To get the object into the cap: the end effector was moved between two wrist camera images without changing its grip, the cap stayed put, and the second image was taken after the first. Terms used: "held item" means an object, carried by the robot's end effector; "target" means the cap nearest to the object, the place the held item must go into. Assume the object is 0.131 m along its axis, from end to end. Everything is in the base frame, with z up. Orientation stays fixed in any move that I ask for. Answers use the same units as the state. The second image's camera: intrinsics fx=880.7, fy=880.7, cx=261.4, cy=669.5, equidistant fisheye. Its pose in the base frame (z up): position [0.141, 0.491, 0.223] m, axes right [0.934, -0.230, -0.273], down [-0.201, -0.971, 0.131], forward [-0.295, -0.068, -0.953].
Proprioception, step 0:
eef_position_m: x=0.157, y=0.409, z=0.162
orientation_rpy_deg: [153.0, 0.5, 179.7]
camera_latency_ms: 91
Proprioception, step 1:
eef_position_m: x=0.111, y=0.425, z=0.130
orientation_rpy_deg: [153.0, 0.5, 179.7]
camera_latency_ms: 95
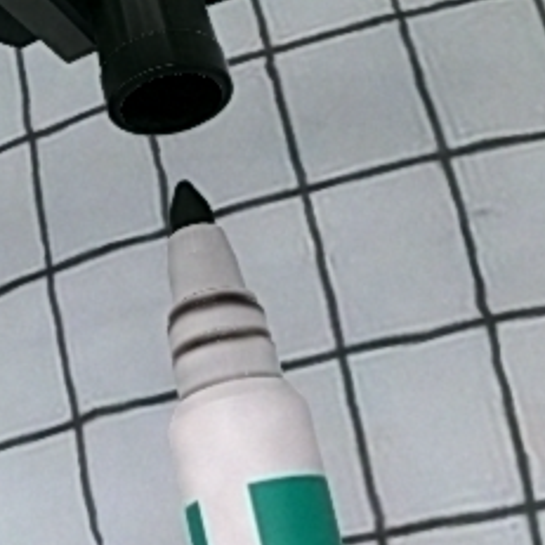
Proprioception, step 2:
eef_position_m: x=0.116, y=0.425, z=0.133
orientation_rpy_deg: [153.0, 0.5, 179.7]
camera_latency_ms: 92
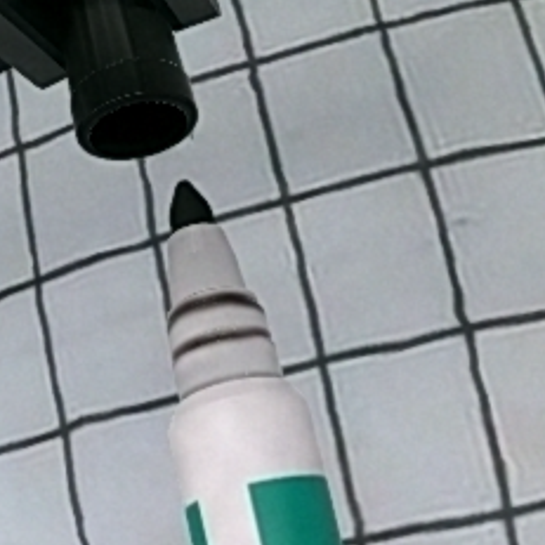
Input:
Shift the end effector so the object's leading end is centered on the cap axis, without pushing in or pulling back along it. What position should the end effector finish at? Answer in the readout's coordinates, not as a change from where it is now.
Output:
x=0.111, y=0.425, z=0.131
